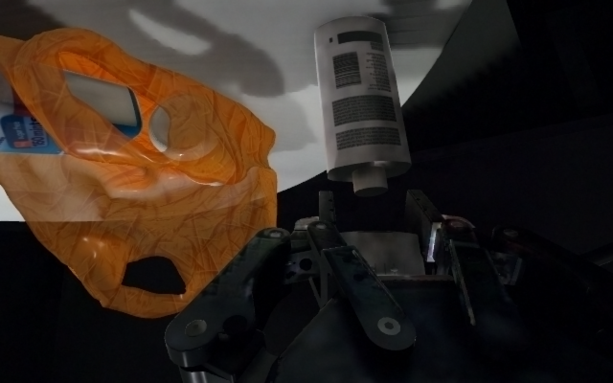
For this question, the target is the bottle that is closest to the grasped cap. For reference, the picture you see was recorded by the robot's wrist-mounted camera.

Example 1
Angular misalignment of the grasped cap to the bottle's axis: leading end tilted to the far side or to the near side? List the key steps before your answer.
If it were straight, the grasped cap would be seen about 83° from end-on
It's seen about 74° from end-on
Its rear end leans 83 - 74 = 9° to the near side, so its leading end points to the far side
Answer: far side
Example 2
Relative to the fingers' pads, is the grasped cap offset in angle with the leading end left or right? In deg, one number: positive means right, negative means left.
1
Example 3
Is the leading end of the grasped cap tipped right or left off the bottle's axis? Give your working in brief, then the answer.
Leading end at (372, 239)
10 mm back along its center line: (373, 258)
If it were straight, that would be at (375, 258)
The difference has a component of 1.2 px left
At about 2.0 px/mm, that's 1.2 / 2.0 = 0.6 mm
Its rear end leans asin(0.6 / 10) = 3° that way, so its leading end points right
Answer: right
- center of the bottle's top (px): (371, 192)
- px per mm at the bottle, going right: 1.9
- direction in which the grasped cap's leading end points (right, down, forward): [0.02, -0.91, 0.42]
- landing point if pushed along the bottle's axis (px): (366, 192)
